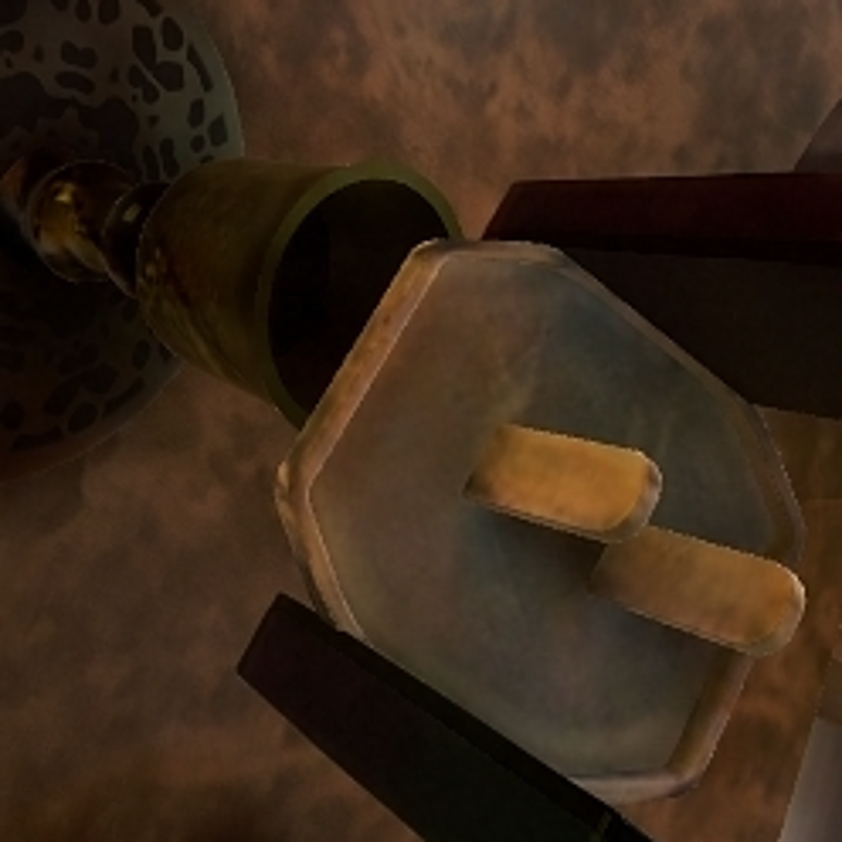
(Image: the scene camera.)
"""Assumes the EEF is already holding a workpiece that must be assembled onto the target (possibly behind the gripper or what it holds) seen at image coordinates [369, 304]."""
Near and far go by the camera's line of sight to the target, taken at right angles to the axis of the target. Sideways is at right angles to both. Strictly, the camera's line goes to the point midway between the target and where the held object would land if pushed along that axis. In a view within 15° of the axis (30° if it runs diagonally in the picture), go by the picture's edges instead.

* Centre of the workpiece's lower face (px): [537, 507]
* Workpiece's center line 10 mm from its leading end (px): [624, 532]

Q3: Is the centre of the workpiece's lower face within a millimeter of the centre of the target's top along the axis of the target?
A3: No
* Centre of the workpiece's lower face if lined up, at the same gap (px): [623, 379]
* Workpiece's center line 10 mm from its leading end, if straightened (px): [652, 557]
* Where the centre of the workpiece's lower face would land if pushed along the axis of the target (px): [292, 401]

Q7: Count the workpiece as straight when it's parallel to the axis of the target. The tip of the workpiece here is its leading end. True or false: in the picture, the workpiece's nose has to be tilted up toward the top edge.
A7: True

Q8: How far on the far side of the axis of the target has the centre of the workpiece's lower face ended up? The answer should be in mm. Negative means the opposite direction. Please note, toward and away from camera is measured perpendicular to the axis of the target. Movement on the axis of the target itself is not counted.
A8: -5.9

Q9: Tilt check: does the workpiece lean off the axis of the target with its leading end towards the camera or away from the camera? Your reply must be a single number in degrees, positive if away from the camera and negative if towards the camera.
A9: 18
